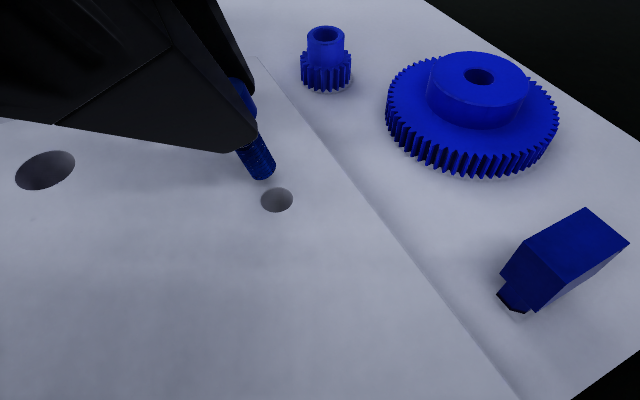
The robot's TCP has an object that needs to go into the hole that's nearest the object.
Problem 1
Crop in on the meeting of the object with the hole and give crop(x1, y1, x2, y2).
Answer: crop(220, 110, 350, 240)
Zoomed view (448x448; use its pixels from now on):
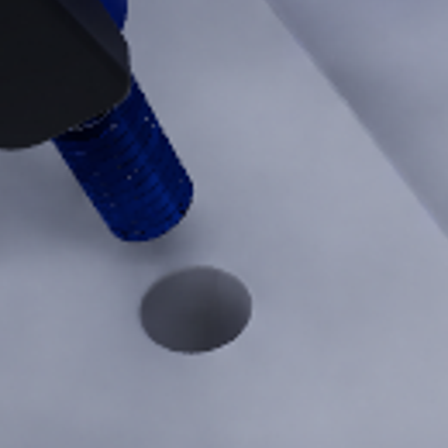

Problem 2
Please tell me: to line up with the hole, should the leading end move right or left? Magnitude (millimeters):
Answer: 2.4 mm right

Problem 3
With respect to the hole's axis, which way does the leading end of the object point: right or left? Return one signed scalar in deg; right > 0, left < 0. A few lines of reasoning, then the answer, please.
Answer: Leading end at (149, 204)
10 mm back along its center line: (103, 125)
If it were straight, that would be at (134, 117)
The difference has a component of 32.6 px left
At about 12.78 px/mm, that's 32.6 / 12.78 = 2.6 mm
Its back end leans asin(2.6 / 10) = 15° that way, so its leading end points right
Answer: 15

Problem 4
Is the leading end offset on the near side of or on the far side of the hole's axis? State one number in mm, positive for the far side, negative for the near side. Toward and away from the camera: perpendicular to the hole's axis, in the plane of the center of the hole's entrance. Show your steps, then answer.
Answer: Leading end at (149, 204), hole at (195, 307)
Gap along the axis ≈ 4.5 mm
Pushed straight in, it lands at (156, 239)
Its miss has a component of 72.9 px to the far side
Scale that way ≈ 8.8 px/mm
Offset = 72.9 / 8.8 = 8.3 mm
Answer: 8.3
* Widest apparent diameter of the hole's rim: 110 px
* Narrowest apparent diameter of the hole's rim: 83 px
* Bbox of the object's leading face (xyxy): [105, 167, 195, 242]
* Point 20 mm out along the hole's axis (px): (169, 133)
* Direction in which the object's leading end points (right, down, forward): [0.26, 0.56, 0.79]
